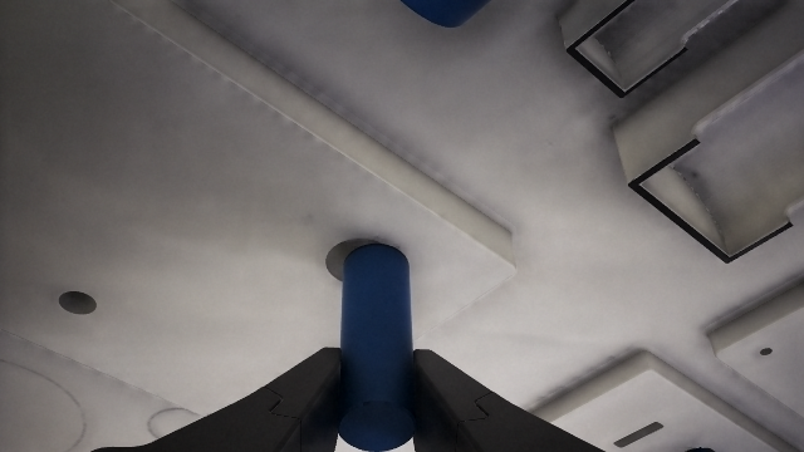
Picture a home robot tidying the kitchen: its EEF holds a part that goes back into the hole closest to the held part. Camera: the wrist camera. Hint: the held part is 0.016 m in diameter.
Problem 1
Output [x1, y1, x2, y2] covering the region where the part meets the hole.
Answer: [230, 102, 580, 452]
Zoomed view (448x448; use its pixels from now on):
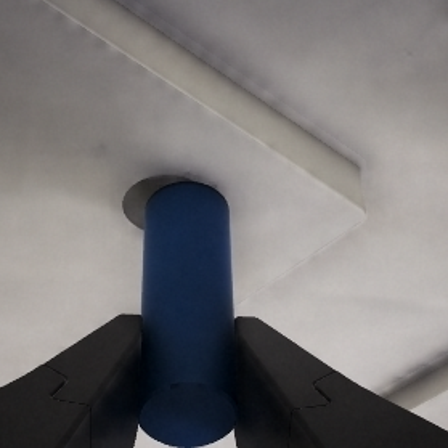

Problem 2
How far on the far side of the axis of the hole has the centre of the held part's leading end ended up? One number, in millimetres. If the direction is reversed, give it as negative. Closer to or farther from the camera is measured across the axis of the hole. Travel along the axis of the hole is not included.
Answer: -0.3

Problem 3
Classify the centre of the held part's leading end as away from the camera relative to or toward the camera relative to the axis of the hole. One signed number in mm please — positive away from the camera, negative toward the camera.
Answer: -0.3

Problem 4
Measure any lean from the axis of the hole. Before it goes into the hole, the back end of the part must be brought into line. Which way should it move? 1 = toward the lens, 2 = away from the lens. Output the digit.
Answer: 2

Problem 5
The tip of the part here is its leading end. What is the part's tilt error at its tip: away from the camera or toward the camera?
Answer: The tip is off by 7° away from the camera.
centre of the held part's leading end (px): [187, 211]
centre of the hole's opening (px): [167, 206]
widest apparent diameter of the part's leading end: 85 px
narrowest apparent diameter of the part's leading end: 63 px
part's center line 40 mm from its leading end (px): [187, 375]
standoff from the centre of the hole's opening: 1.6 mm
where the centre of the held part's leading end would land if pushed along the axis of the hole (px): [187, 205]
